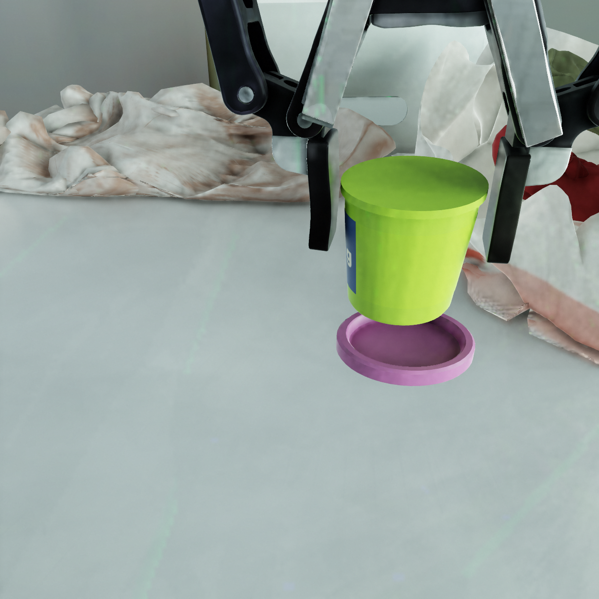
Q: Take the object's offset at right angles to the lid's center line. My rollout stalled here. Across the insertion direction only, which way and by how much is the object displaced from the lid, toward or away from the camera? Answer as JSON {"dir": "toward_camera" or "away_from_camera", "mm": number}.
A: {"dir": "away_from_camera", "mm": 4.6}
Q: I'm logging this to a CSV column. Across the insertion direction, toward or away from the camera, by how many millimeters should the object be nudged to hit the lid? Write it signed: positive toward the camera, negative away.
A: 4.6
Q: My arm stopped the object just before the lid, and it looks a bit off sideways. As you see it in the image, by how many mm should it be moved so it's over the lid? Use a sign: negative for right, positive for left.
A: -3.4 mm
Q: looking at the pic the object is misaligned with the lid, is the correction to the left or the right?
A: to the right
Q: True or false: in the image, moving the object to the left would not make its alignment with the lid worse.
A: False
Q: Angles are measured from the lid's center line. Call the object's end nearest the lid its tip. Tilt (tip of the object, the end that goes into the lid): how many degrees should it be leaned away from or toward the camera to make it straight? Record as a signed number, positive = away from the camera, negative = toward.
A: -6°
